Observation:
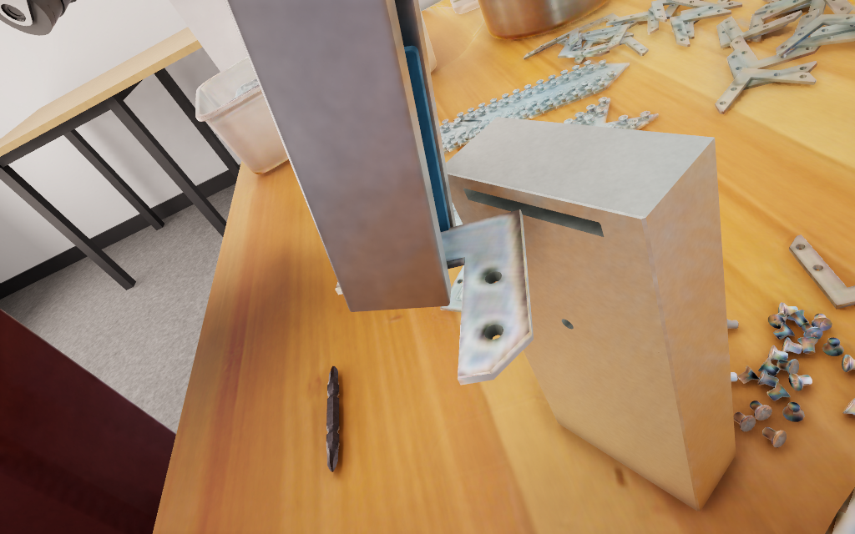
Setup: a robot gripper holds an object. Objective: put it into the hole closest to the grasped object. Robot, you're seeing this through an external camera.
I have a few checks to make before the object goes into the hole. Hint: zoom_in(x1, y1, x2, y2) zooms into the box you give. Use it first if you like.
zoom_in(350, 60, 690, 400)
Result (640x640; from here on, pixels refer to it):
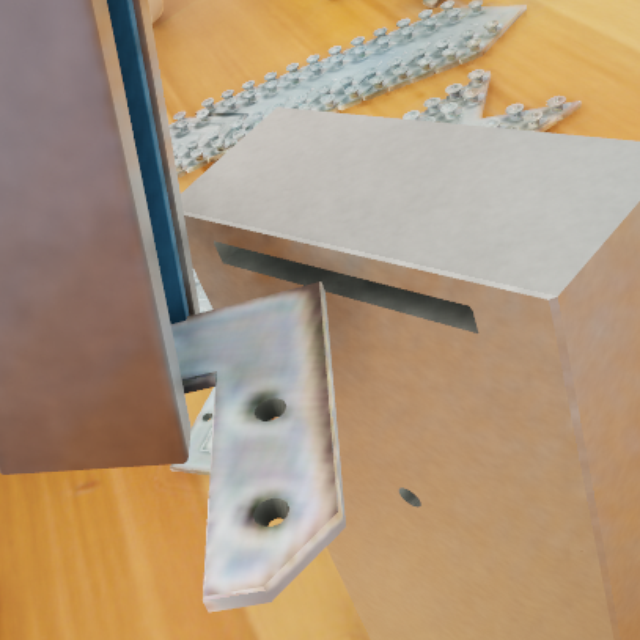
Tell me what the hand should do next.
Swing the object's rear end 4° right, pivoting on its leading end. Then push it straight in.
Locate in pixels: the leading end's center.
(323, 286)
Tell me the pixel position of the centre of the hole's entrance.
(330, 281)
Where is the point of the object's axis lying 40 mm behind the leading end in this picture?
(79, 499)
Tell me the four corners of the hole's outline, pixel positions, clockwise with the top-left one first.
(212, 240), (471, 306), (478, 333), (222, 263)
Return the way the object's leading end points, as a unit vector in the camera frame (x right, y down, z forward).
[0.72, -0.61, 0.32]
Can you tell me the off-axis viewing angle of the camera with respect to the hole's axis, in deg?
59°
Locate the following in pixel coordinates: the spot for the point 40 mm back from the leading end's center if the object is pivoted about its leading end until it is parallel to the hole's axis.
(95, 517)
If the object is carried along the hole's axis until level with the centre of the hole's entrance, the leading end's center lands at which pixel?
(328, 281)
